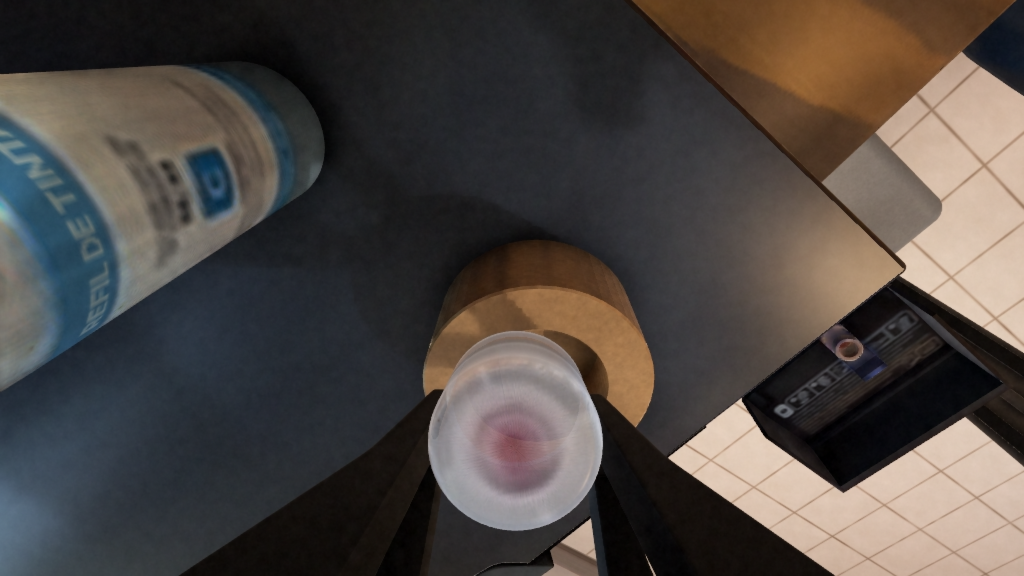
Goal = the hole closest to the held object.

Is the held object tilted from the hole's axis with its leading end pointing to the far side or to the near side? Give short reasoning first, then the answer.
If it were straight, the held object would be seen about 40° from end-on
It's seen about 15° from end-on
Its rear end leans 40 - 15 = 25° to the near side, so its leading end points to the far side
Answer: far side
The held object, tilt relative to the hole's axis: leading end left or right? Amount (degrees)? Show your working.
Leading end at (516, 399)
30 mm back along its center line: (515, 440)
If it were straight, that would be at (513, 499)
The difference has a component of 2.4 px right
At about 5.06 px/mm, that's 2.4 / 5.06 = 0.5 mm
Its rear end leans asin(0.5 / 30) = 1° that way, so its leading end points left
Answer: left, 1°
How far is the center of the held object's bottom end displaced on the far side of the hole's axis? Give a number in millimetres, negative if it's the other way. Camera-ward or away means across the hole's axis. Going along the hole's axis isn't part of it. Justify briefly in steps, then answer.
Leading end at (516, 399), hole at (537, 389)
Gap along the axis ≈ 9.8 mm
Pushed straight in, it lands at (517, 375)
Its miss has a component of 13.5 px to the near side
Scale that way ≈ 2.88 px/mm
Offset = 13.5 / 2.88 = 4.7 mm
Answer: -4.7
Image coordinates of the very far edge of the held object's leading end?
(517, 468)
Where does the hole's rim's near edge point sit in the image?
(538, 329)
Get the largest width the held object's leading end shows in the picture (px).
138 px
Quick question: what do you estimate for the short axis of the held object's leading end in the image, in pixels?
136 px
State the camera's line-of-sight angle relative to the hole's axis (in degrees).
39°
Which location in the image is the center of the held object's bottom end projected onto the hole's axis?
(538, 413)
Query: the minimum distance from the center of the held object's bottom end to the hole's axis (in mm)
7.4 mm
